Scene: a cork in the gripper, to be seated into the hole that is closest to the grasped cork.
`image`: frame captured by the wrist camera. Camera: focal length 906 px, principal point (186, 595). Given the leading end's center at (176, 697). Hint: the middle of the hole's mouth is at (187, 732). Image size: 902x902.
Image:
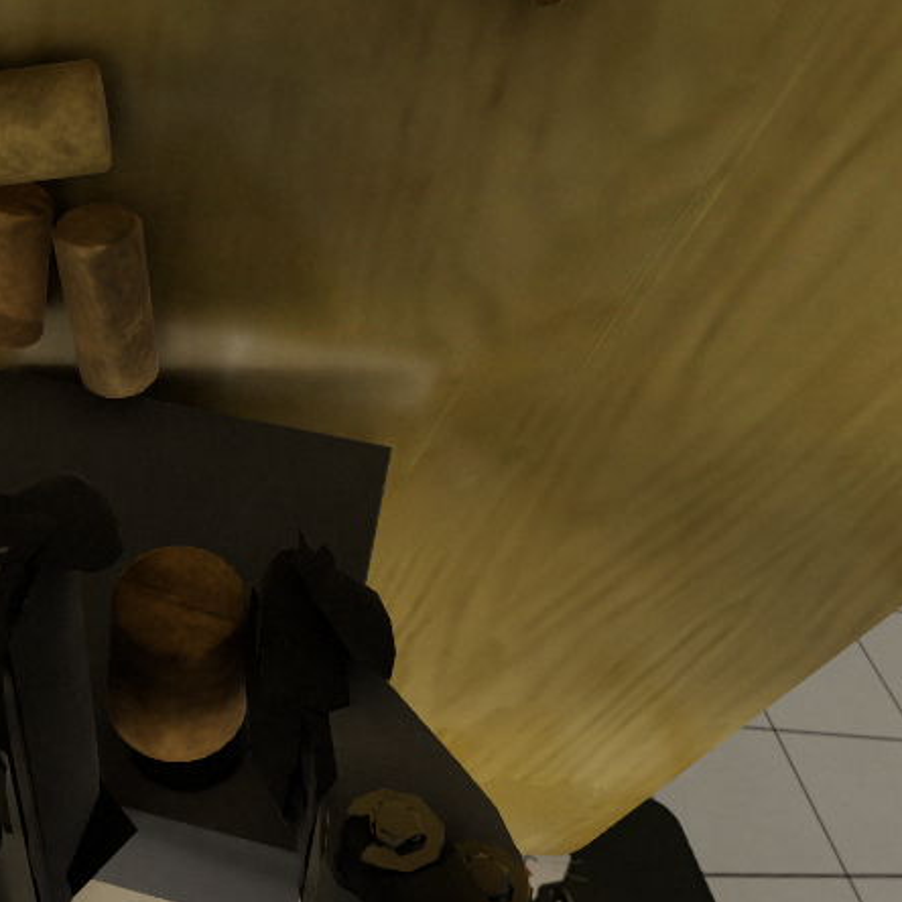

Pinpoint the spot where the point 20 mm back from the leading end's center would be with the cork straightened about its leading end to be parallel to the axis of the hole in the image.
(179, 623)
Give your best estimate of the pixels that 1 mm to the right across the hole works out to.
5.5
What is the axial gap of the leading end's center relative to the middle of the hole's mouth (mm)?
22.0
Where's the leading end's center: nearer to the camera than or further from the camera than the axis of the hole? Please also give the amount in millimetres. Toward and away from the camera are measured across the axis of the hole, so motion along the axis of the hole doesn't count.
5.9 mm nearer
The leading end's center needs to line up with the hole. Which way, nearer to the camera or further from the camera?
Further
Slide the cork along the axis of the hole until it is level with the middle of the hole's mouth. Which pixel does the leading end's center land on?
(175, 760)
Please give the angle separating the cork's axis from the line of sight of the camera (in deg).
25
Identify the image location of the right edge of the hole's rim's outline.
(251, 734)
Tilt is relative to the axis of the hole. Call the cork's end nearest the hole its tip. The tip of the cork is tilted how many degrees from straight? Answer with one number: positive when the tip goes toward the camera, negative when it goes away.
-6°
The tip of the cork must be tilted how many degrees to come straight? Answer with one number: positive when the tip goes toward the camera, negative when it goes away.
+6°
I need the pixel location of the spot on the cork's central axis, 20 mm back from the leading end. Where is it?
(178, 637)
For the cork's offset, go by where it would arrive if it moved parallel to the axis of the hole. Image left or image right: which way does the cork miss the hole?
Image left
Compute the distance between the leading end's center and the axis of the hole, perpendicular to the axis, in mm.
6.2
